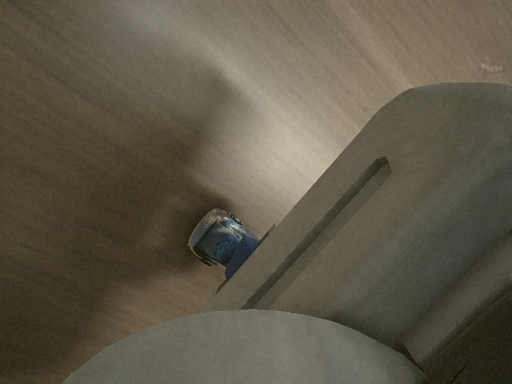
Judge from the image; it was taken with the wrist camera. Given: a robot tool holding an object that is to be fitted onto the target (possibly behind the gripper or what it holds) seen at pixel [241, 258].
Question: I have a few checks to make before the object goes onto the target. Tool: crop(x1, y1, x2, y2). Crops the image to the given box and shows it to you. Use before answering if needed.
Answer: crop(210, 200, 310, 300)
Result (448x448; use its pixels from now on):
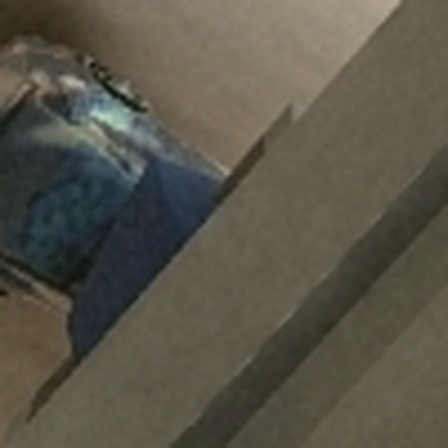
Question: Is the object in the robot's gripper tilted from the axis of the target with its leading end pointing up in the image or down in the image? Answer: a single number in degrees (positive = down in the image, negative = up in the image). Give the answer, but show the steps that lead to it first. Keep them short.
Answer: Leading end at (194, 268)
10 mm back along its center line: (210, 311)
If it were straight, that would be at (219, 303)
The difference has a component of 6.9 px down in the image
At about 7.59 px/mm, that's 6.9 / 7.59 = 0.9 mm
Its tail end leans asin(0.9 / 10) = 5° that way, so its leading end points up in the image
=> -5
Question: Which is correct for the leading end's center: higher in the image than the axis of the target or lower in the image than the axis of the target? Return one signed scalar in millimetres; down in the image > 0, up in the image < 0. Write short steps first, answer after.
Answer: Leading end at (194, 268), target at (139, 259)
Gap along the axis ≈ 12.1 mm
Pushed straight on, it lands at (167, 229)
Its miss has a component of 26.5 px up in the image
Scale that way ≈ 6.9 px/mm
Offset = 26.5 / 6.9 = 3.8 mm
=> -3.8
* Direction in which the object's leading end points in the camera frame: [-0.19, -0.33, 0.92]
